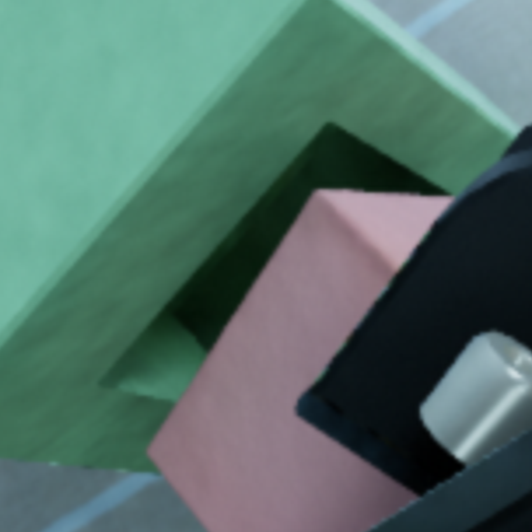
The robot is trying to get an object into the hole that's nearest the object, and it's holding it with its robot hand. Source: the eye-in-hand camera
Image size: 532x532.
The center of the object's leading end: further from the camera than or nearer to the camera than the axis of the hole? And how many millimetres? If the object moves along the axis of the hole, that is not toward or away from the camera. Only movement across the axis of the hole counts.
1.7 mm nearer

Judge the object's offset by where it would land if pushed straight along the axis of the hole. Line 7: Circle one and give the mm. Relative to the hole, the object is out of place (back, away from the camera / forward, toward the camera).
Forward, toward the camera, 1.7 mm

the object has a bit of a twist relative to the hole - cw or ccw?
ccw

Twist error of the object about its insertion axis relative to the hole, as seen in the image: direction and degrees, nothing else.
counterclockwise 15°

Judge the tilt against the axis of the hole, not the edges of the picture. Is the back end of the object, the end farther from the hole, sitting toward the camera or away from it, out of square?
Toward the camera

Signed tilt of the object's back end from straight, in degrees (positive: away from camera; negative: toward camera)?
-2°
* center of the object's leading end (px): [329, 316]
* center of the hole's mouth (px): [292, 282]
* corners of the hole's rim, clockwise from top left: [328, 119], [456, 197], [262, 417], [93, 386]
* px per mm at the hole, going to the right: 9.2
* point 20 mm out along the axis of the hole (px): [410, 408]
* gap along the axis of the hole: 6.8 mm
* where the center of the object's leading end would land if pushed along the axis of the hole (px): [290, 274]
